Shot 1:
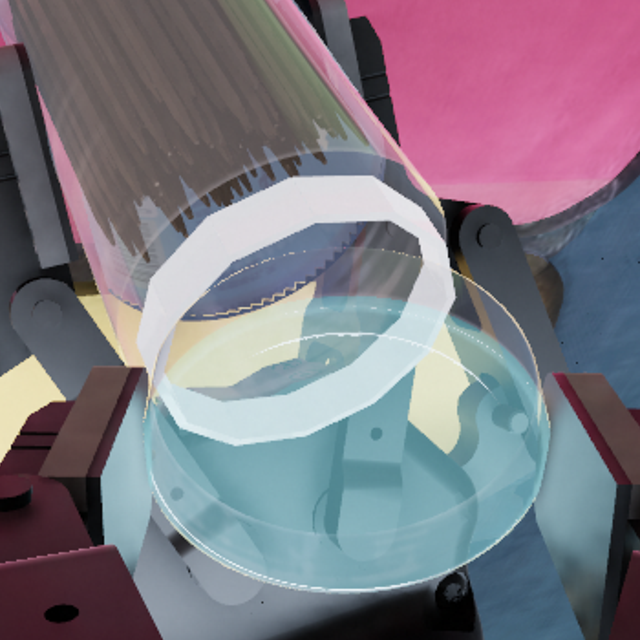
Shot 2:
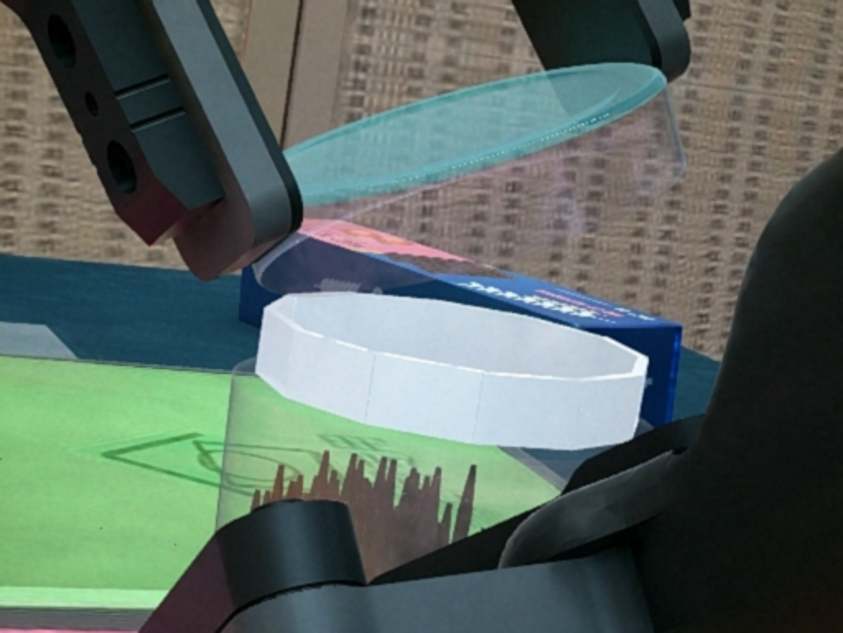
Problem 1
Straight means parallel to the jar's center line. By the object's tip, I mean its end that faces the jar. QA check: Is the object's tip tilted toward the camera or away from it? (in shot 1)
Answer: The tip is tilted 17° away from the camera.

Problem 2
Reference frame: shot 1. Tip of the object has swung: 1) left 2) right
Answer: 2

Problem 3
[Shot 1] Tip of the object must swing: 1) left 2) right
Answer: 1
